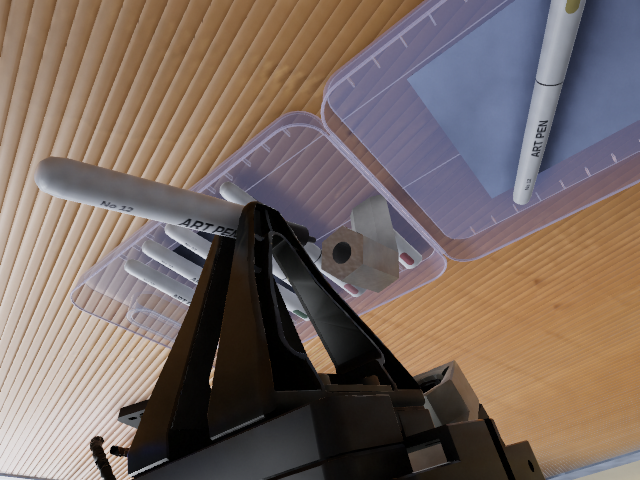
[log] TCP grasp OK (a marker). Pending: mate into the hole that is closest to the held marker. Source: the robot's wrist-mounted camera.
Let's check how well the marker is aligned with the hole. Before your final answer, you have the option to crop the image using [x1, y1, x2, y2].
[280, 210, 400, 330]
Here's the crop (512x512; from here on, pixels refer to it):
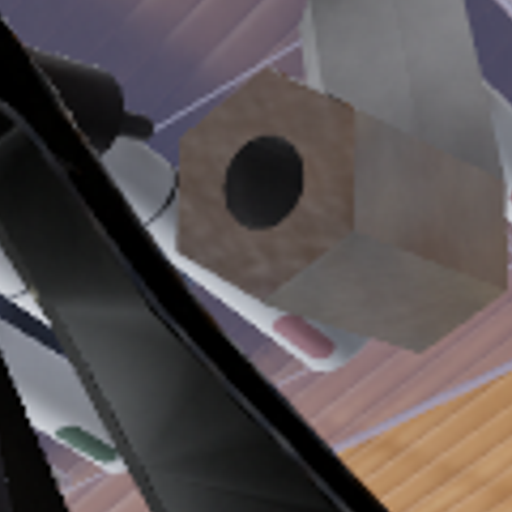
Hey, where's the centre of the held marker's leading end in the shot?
(149, 130)
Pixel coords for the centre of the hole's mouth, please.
(263, 182)
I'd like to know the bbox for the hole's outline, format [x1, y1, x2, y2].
[223, 135, 303, 229]
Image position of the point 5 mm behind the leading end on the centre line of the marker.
(116, 122)
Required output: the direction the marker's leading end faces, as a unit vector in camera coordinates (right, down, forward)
[0.61, 0.15, 0.78]
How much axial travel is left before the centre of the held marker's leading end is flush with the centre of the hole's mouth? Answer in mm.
26.2 mm
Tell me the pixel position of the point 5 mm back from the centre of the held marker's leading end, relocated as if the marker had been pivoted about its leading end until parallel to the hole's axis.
(117, 117)
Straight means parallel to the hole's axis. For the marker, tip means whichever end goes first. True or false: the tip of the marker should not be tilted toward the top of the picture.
True
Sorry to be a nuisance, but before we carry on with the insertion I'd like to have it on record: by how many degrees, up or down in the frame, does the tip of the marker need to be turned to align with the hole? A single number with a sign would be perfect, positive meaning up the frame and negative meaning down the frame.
-6°
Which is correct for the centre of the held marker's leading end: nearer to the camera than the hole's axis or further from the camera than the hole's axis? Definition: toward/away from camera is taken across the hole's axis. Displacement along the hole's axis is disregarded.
nearer
